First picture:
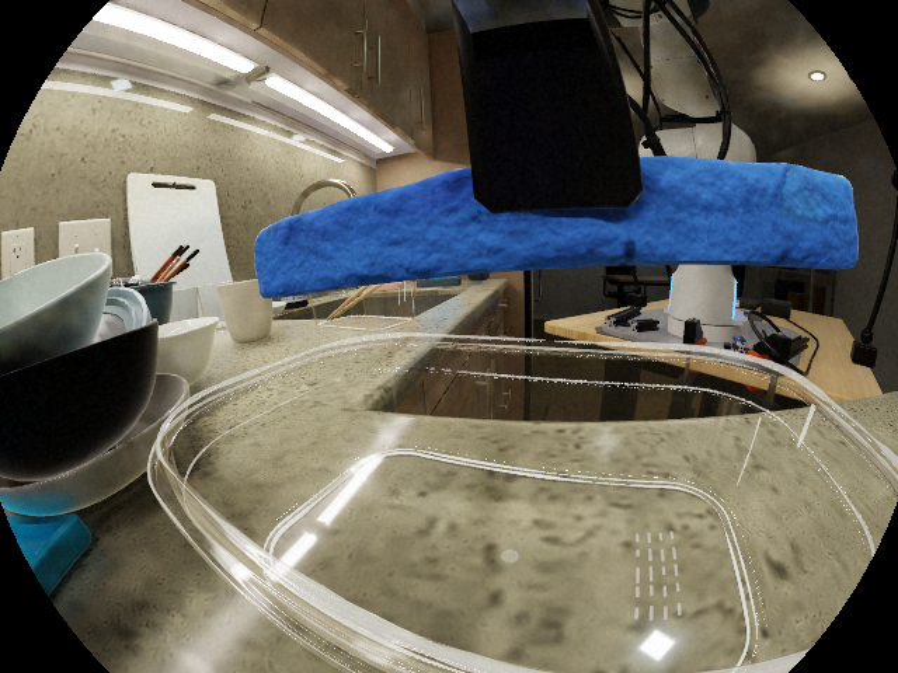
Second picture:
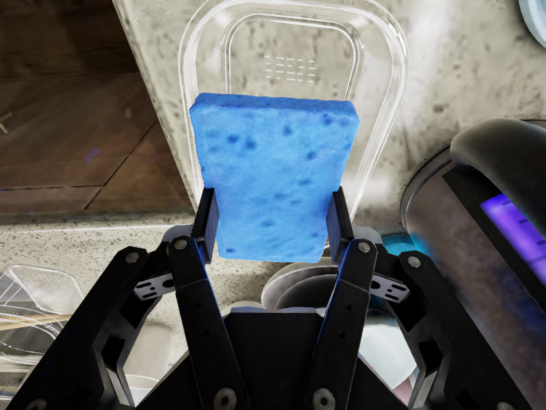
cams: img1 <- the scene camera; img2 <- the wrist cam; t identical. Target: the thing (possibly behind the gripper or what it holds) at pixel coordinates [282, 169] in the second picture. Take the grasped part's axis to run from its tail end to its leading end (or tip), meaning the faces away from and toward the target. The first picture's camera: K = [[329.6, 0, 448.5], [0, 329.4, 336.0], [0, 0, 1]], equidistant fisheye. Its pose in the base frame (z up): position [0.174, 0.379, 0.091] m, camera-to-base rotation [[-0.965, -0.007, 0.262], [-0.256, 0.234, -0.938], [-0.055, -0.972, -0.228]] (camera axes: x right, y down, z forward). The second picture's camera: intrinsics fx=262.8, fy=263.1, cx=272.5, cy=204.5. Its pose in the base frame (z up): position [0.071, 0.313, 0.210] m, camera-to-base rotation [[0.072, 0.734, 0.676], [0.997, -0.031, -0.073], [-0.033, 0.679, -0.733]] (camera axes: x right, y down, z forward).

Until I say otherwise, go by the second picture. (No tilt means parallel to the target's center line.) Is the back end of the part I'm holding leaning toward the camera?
No.

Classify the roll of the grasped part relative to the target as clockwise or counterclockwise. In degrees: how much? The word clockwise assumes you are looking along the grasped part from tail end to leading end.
counterclockwise, 3 degrees

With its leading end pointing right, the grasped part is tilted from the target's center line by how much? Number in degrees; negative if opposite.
1

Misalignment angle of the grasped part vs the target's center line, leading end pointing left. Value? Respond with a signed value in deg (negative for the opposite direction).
-1

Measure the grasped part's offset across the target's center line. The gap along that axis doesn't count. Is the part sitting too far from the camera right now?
No

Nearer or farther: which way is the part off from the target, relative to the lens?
Nearer
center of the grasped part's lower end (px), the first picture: (554, 265)
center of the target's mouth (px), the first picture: (519, 401)
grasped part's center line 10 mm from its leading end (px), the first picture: (550, 222)
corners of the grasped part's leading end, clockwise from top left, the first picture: (250, 303), (407, 276), (715, 260), (871, 273)
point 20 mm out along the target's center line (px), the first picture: (519, 318)
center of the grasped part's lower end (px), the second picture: (272, 189)
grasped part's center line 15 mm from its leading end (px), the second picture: (271, 208)
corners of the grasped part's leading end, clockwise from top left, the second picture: (195, 91), (358, 98), (318, 248), (223, 243)
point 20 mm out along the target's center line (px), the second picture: (282, 187)
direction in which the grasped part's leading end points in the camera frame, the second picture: [0.04, -0.72, 0.70]
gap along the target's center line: 31.5 mm
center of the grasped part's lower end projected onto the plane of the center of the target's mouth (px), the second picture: (274, 160)
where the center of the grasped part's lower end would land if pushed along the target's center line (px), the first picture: (552, 393)
